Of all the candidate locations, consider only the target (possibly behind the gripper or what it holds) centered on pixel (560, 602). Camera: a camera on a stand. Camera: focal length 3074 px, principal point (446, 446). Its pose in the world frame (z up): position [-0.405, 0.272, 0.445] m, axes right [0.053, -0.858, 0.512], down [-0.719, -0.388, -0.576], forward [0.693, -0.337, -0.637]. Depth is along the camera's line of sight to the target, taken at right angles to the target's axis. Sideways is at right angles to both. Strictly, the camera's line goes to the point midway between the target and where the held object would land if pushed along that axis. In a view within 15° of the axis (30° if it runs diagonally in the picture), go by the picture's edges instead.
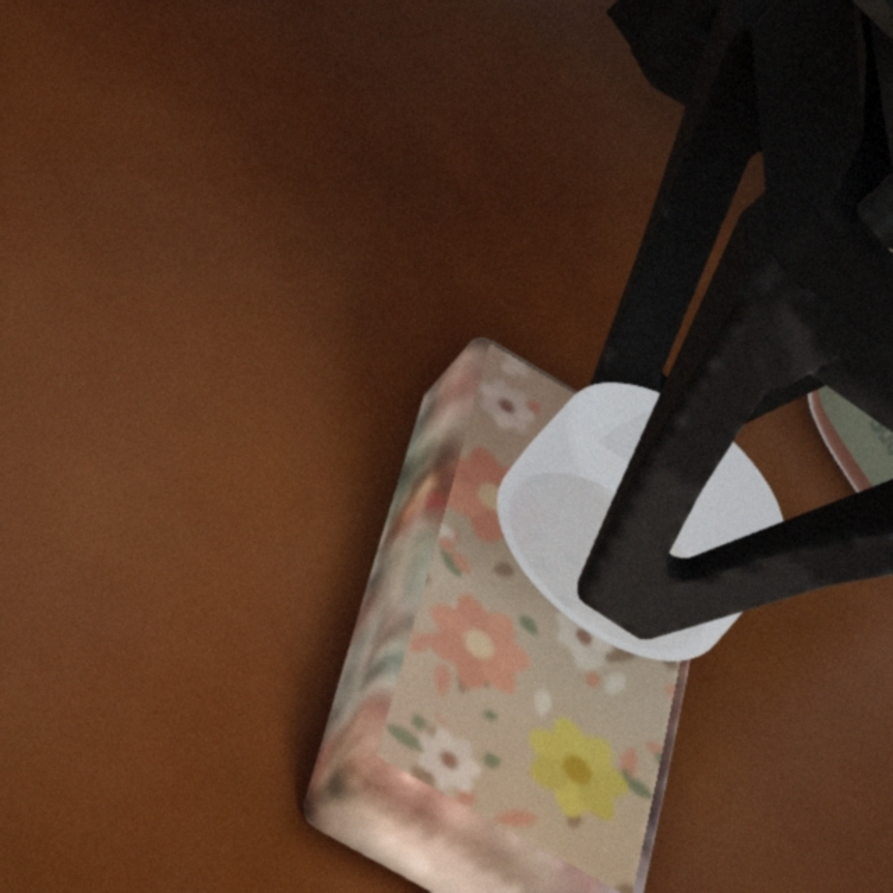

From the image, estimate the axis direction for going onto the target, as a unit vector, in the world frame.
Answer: [0.00, 0.00, -1.00]

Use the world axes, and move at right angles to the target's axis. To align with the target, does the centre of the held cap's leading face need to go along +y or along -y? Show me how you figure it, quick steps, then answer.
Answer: Move right ≈ -0.8 mm, along [-0.51, -0.86, 0.00]
Move farther from the camera ≈ 6.5 mm, along [0.86, -0.51, 0.00]
y: -0.8 × -0.86 + 6.5 × -0.51 = -2.6 mm
Final answer: -y

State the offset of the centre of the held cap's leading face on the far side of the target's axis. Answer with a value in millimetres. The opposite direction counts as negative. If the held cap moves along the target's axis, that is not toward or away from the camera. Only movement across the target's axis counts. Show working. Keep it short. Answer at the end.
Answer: Lower end at (609, 559), target at (560, 602)
Gap along the axis ≈ 19.3 mm
Pushed straight on, it lands at (546, 623)
Its miss has a component of 25.0 px closer to the camera
Scale that way ≈ 3.87 px/mm
Offset = 25.0 / 3.87 = 6.5 mm
Final answer: -6.5

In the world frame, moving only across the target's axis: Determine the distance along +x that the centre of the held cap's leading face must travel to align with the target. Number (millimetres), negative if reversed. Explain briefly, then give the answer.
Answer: Move right ≈ -0.8 mm, along [-0.51, -0.86, 0.00]
Move farther from the camera ≈ 6.5 mm, along [0.86, -0.51, 0.00]
x: -0.8 × -0.51 + 6.5 × 0.86 = 6.0 mm
Final answer: +6.0

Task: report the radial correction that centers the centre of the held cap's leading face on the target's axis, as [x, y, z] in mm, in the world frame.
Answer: [6.0, -2.6, 0.0]

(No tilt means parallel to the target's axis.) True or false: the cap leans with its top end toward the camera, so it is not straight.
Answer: False

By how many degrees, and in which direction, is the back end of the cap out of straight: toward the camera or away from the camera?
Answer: 7°, away from the camera
